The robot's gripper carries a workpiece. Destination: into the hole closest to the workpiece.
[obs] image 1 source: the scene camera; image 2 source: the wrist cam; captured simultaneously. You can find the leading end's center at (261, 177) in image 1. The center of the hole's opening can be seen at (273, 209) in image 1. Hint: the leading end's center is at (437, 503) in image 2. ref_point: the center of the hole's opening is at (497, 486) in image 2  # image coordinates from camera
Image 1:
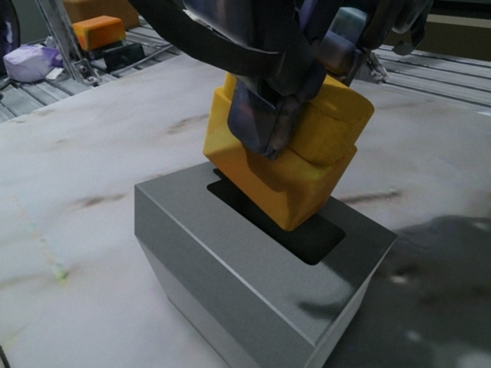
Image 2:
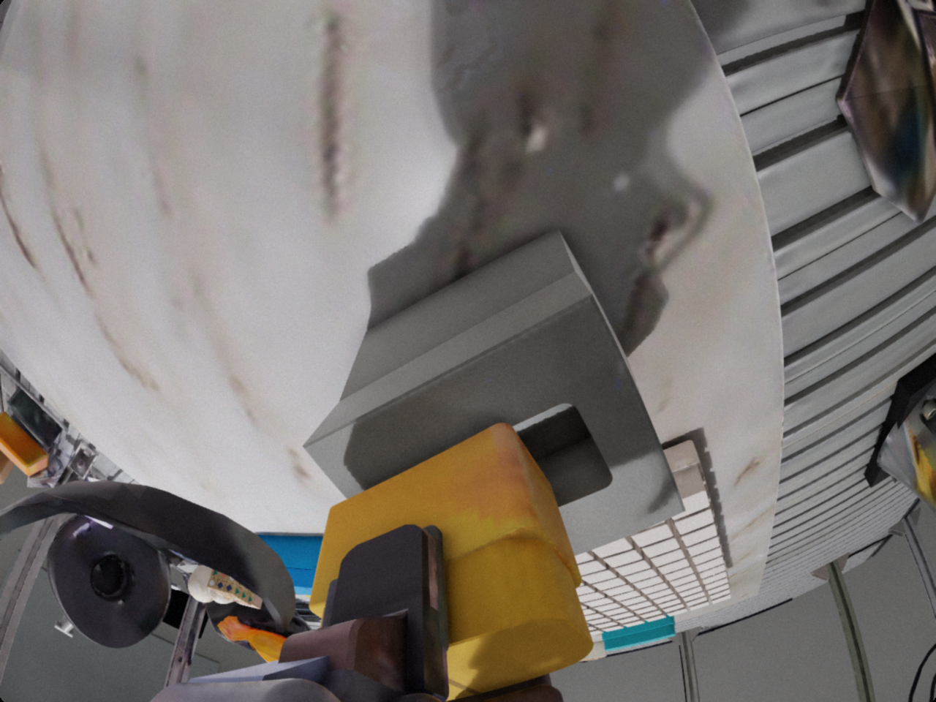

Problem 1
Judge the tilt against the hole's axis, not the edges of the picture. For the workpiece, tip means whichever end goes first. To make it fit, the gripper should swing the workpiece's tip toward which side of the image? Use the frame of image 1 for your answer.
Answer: Right

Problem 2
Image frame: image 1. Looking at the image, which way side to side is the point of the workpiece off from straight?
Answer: Left

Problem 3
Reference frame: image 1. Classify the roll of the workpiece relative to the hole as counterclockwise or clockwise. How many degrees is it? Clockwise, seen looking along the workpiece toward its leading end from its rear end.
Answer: clockwise, 1°

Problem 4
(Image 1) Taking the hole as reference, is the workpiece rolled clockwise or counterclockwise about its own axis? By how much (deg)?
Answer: clockwise, 1°

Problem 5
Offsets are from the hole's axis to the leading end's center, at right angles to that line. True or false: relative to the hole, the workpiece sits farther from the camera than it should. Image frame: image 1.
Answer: True

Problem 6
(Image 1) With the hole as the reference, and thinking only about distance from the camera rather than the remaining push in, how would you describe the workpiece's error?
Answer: Further from the camera than the target

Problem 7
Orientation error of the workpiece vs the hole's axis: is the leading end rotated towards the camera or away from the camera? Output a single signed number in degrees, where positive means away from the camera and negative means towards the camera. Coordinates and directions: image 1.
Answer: +11

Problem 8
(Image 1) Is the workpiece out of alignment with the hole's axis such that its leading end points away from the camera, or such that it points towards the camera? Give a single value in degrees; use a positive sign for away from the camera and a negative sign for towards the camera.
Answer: +11
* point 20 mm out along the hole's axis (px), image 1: (284, 175)
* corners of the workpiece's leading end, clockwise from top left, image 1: (198, 150), (242, 134), (326, 204), (287, 234)
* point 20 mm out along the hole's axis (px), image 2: (492, 532)
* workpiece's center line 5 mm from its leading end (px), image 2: (438, 515)
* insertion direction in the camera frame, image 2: [0.13, -0.36, 0.92]
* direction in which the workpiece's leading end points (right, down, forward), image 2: [-0.08, -0.38, 0.92]
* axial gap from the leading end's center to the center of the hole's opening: 7.5 mm
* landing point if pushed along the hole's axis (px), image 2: (442, 487)
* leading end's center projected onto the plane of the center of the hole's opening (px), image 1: (258, 188)

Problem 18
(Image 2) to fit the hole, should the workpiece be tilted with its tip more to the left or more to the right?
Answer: right
